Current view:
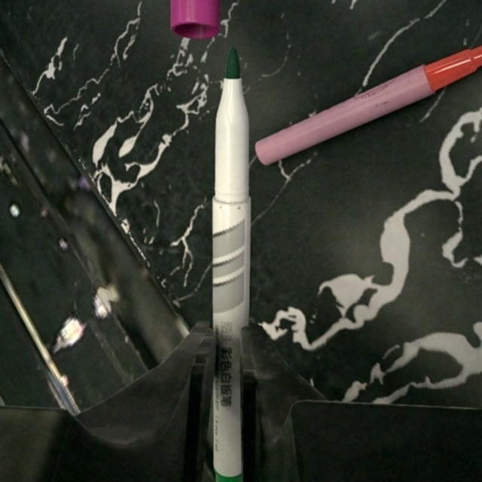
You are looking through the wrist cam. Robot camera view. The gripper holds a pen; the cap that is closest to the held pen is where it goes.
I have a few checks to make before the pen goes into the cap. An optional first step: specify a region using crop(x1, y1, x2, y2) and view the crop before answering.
crop(130, 0, 330, 200)
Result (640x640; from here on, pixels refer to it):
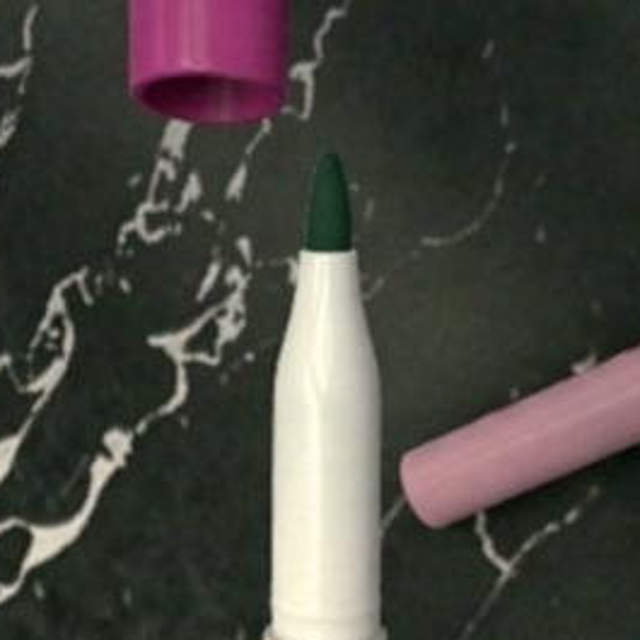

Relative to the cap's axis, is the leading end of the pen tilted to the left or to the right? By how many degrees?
Left, 1 deg

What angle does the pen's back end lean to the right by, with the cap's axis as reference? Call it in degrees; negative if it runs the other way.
1

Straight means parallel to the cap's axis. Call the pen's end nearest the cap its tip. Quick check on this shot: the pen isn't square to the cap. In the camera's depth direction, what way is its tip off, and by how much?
Toward the camera, 19°

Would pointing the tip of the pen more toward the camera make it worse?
Yes

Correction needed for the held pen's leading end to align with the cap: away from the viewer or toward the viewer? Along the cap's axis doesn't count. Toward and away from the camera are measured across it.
Toward

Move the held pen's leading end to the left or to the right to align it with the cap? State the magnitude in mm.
Left, 8.5 mm
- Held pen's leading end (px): (329, 151)
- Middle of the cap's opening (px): (208, 99)
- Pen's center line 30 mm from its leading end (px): (326, 557)
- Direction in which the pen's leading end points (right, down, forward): [0.01, -0.92, -0.39]
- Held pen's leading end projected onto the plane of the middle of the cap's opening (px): (329, 120)
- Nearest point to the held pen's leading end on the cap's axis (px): (208, 131)
